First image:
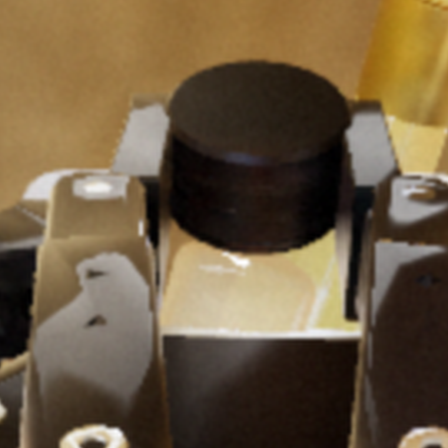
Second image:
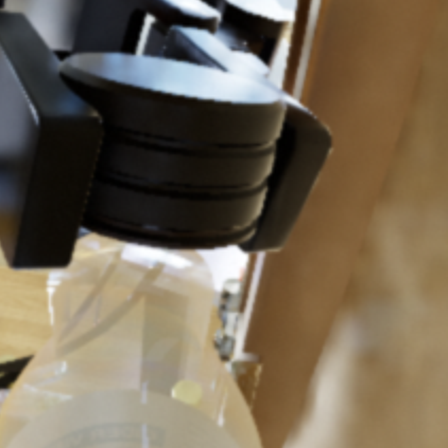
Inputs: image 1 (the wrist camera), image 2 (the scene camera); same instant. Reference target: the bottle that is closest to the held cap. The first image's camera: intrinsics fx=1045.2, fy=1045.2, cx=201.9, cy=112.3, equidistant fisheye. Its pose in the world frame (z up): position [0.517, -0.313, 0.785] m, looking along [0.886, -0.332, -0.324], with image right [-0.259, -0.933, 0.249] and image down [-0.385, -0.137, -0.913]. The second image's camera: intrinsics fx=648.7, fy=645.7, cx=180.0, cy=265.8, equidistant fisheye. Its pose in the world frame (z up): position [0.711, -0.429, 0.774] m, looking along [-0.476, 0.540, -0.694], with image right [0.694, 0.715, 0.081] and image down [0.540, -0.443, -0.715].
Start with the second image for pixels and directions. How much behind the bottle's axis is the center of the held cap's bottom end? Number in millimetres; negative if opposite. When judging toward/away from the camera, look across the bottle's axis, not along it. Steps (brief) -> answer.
The second image: lower end at (150, 203), bottle at (131, 281)
The first image: lower end at (255, 197), bottle at (246, 274)
Let g be the gap along the axis, d the offset away from the second image's camera, and s the offset to the right in the second image
s ≈ 2.1 mm
In the second image it looks 10.7 mm out along the axis: 0.7 g + 0.71 d - 0.01 s = 10.7
In the first image it looks 12.6 mm out along the axis: 0.89 g - 0.43 d + 0.14 s = 12.6
Solving: g = 14.3 mm, d = 1.0 mm
Final answer: 1.0
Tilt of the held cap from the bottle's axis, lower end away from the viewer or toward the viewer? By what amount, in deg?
18 deg toward
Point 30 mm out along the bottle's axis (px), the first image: (295, 114)
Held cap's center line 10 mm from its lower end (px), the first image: (257, 147)
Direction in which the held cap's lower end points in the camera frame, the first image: [0.00, 0.84, 0.54]
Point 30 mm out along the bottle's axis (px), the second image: (139, 107)
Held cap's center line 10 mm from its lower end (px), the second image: (162, 134)
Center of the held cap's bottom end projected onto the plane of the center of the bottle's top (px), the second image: (145, 277)
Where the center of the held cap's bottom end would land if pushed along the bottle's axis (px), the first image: (233, 271)
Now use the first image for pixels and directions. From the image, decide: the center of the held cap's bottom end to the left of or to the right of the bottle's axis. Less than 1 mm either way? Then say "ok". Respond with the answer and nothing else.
Left
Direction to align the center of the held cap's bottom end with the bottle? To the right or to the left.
Right
